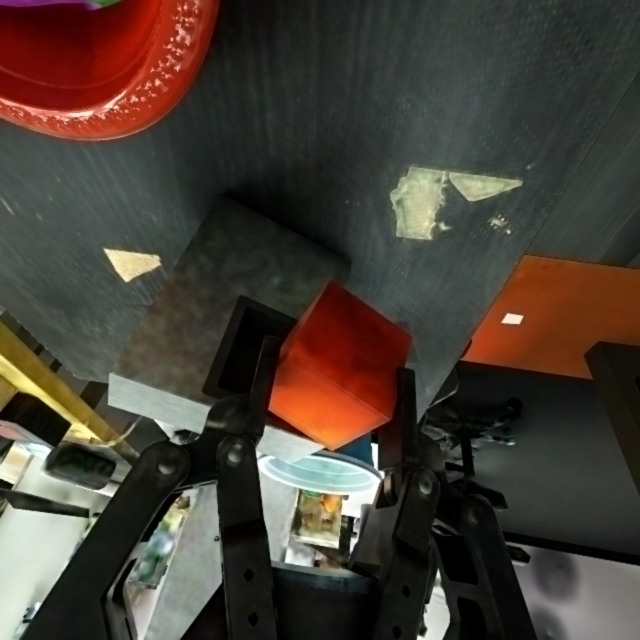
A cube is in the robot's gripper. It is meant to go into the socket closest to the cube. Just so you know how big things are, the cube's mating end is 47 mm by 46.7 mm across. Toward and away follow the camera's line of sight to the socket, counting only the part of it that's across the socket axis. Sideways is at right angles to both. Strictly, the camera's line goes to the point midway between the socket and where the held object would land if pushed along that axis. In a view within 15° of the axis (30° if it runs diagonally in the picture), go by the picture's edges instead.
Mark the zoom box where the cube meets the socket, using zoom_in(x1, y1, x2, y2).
zoom_in(200, 240, 480, 520)
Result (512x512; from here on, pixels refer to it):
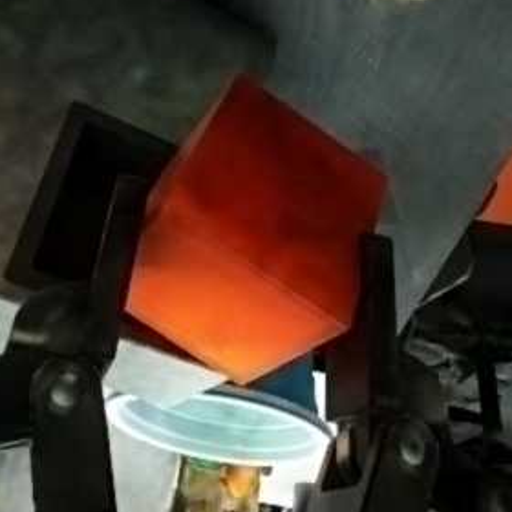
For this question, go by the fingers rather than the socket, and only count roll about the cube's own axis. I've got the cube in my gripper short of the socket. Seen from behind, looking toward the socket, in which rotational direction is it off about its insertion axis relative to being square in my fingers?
Clockwise
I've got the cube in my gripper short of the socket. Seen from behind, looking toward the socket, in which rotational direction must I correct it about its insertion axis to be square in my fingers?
Counter-clockwise
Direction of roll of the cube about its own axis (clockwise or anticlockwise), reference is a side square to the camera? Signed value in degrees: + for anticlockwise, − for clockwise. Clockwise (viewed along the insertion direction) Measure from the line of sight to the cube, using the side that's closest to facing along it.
20
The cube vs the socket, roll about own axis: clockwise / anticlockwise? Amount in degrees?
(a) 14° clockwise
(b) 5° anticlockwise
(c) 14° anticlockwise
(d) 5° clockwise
a
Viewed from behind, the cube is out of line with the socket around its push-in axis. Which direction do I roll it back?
Counterclockwise
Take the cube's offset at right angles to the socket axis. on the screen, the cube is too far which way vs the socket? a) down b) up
a
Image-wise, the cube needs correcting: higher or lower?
Higher
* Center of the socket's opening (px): (142, 220)
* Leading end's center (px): (200, 269)
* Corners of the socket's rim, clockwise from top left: (85, 119), (230, 183), (206, 331), (29, 267)
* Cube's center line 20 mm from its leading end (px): (234, 239)
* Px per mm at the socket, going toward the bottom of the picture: 3.4
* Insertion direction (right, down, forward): [-0.47, 0.50, 0.73]
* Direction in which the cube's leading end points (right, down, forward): [-0.46, 0.52, 0.72]
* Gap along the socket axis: 6.9 mm
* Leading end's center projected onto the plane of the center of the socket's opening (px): (189, 277)
